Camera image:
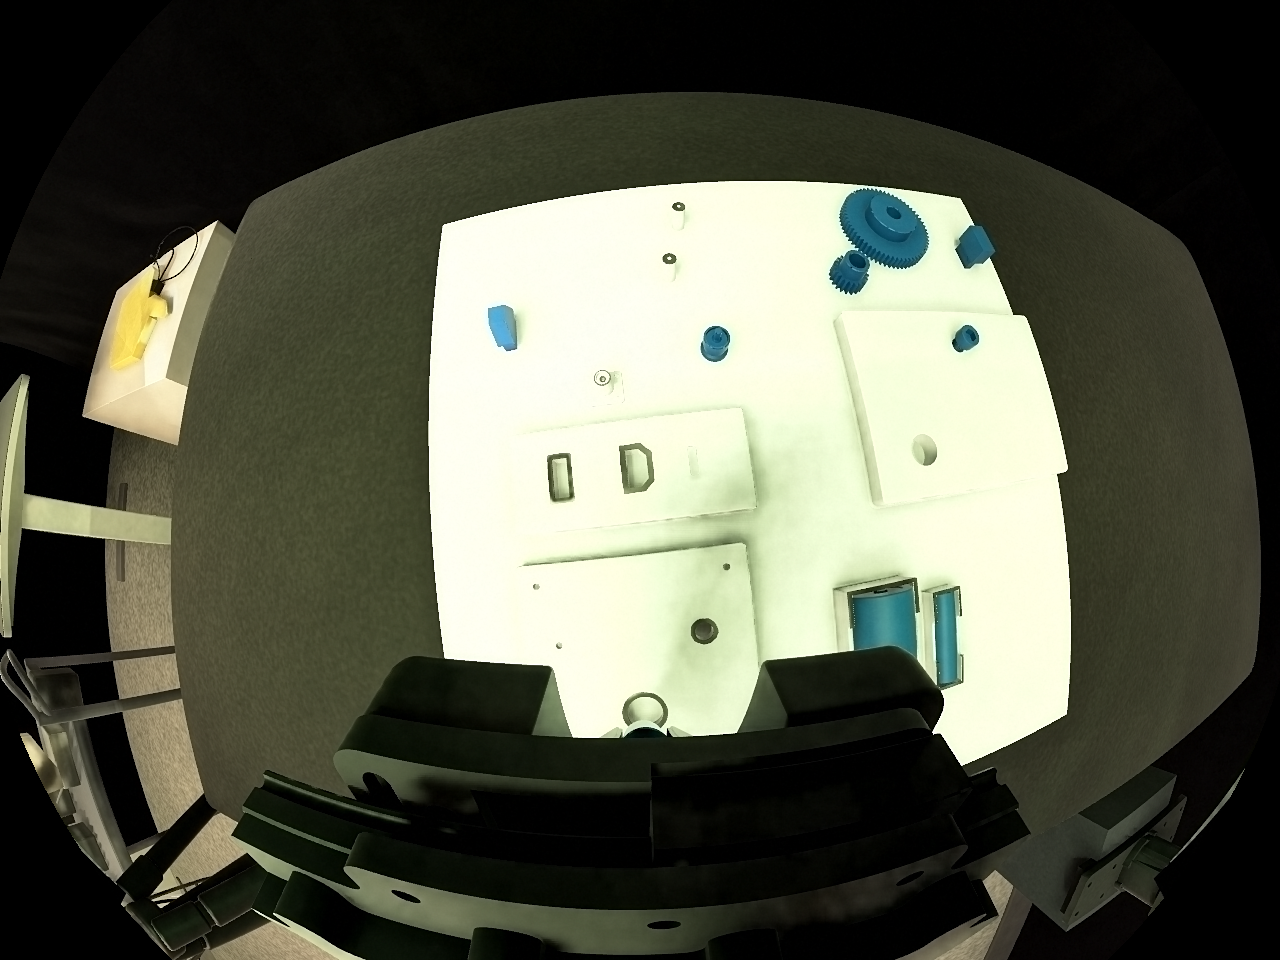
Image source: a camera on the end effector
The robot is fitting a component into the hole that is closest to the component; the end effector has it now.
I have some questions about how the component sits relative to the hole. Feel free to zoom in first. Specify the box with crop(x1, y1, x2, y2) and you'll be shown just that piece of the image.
crop(580, 660, 700, 780)
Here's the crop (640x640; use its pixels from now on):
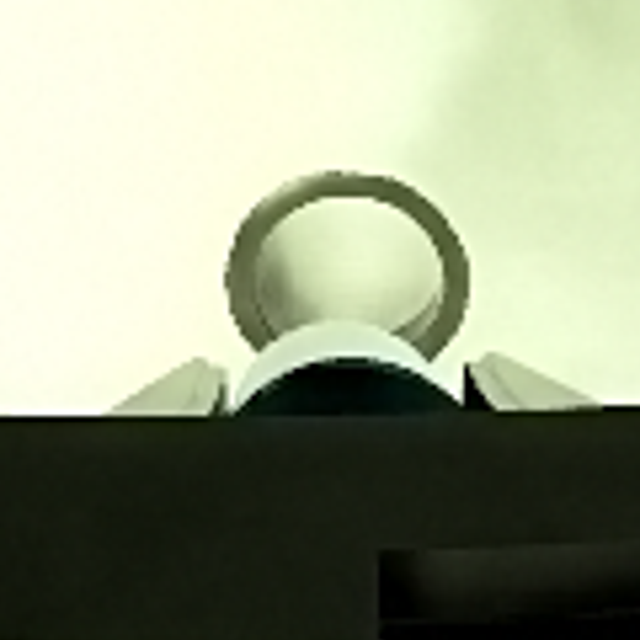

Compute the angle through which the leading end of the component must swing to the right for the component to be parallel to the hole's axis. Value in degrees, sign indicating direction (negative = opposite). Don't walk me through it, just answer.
1

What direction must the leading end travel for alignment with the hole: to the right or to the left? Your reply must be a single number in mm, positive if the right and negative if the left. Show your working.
Leading end at (339, 422), hole at (348, 284)
Gap along the axis ≈ 36.5 mm
Pushed straight in, it lands at (355, 266)
Its miss has a component of 5.4 px to the right
Scale that way ≈ 11.24 px/mm
Offset = 5.4 / 11.24 = 0.5 mm
Answer: -0.5

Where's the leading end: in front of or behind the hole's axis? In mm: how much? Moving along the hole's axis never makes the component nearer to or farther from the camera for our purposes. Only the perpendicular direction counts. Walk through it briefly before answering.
Leading end at (339, 422), hole at (348, 284)
Gap along the axis ≈ 36.5 mm
Pushed straight in, it lands at (355, 266)
Its miss has a component of 18.3 px toward the viewer
Scale that way ≈ 10.14 px/mm
Offset = 18.3 / 10.14 = 1.8 mm
Answer: In front, 1.8 mm

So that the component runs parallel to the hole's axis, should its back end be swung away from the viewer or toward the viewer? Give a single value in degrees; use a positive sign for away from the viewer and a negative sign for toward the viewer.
19

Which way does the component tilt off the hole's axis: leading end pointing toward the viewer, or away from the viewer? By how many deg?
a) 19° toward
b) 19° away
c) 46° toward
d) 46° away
b
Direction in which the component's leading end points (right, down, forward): [-0.01, 0.46, 0.89]
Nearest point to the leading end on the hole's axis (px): (330, 442)
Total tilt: 19°
